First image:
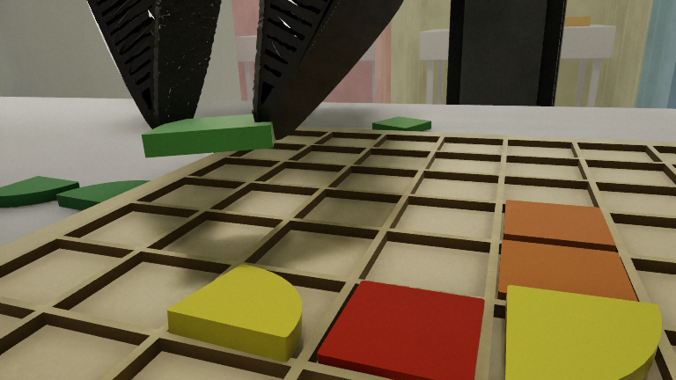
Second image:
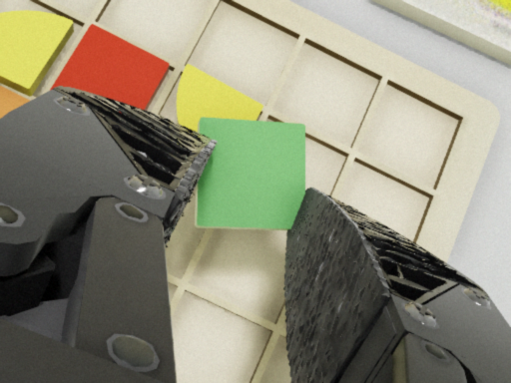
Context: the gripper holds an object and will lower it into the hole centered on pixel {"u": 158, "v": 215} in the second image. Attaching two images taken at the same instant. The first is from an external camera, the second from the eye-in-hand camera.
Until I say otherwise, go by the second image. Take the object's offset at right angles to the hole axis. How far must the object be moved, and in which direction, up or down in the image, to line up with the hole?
4.8 mm down
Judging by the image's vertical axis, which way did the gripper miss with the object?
Up
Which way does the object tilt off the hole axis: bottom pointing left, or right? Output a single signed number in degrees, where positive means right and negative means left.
-1
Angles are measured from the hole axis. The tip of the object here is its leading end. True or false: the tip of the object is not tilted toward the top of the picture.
False
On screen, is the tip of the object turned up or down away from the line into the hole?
up
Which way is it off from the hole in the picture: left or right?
Right
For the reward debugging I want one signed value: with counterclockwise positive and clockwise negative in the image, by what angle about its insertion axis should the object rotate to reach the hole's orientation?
-24°
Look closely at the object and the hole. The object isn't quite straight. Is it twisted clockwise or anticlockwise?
anticlockwise
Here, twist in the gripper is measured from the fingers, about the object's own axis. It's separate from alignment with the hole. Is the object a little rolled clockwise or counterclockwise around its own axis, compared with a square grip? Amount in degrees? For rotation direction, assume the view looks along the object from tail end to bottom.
23° counterclockwise
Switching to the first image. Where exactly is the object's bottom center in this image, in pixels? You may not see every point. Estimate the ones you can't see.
(219, 142)
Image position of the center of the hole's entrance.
(315, 245)
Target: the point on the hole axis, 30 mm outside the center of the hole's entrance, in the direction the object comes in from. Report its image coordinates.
(309, 135)
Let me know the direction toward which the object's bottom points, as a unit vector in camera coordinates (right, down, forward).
[0.06, 0.96, 0.26]
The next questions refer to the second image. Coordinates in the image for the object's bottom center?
(248, 176)
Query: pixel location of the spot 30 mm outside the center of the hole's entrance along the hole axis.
(161, 192)
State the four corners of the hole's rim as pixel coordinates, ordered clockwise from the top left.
(136, 152), (223, 194), (181, 280), (90, 237)
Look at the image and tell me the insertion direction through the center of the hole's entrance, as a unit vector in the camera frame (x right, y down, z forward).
[-0.18, 0.22, 0.96]
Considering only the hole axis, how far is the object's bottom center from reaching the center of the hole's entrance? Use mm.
30.6 mm
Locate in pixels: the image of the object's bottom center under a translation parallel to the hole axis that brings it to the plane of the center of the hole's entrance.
(231, 202)
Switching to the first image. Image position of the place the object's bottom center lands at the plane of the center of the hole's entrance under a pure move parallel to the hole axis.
(233, 259)
